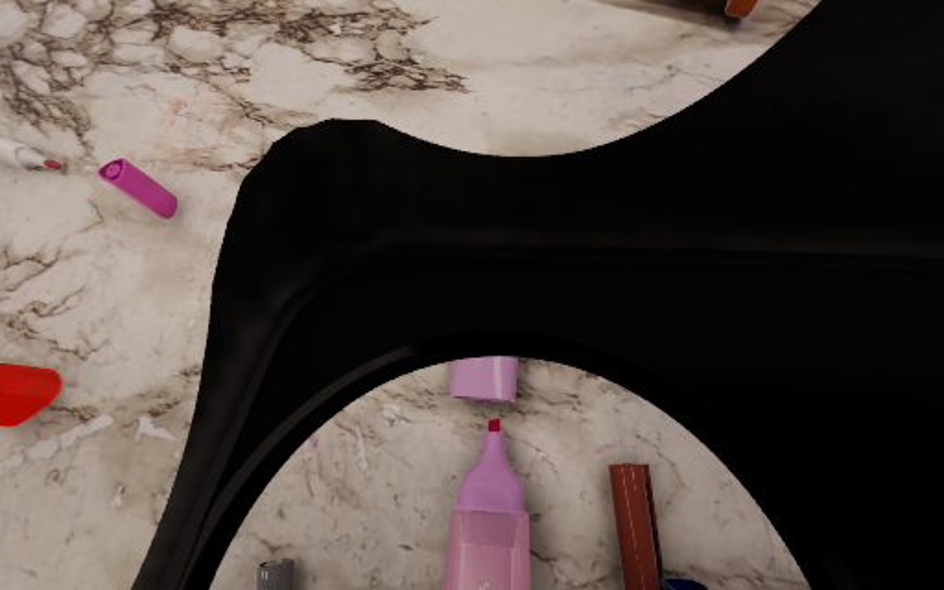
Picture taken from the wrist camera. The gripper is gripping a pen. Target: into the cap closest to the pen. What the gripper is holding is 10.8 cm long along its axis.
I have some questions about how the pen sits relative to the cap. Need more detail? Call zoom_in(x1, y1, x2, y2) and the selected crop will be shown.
zoom_in(390, 330, 580, 520)
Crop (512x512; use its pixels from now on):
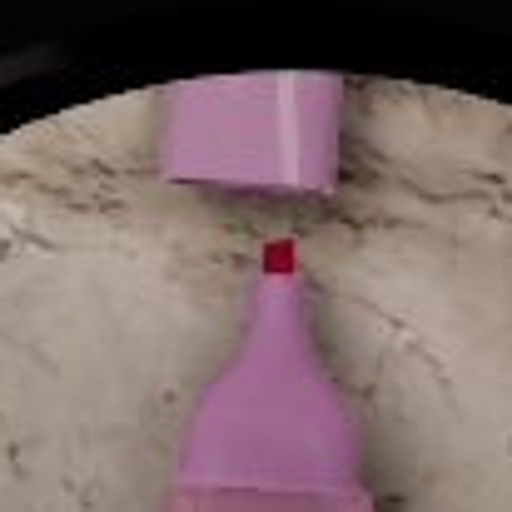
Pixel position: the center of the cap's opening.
(246, 186)
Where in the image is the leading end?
(280, 237)
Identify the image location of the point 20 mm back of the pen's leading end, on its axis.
(272, 396)
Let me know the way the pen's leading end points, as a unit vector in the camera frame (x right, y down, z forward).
[0.08, -0.83, 0.55]
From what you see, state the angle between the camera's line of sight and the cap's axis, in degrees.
87.4
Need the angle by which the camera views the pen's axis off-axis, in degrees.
72.6
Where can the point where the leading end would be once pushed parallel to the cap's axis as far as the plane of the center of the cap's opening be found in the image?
(283, 189)
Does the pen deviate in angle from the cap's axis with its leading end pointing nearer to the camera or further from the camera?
further
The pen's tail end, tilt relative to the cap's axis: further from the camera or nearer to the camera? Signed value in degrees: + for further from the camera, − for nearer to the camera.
-17.1
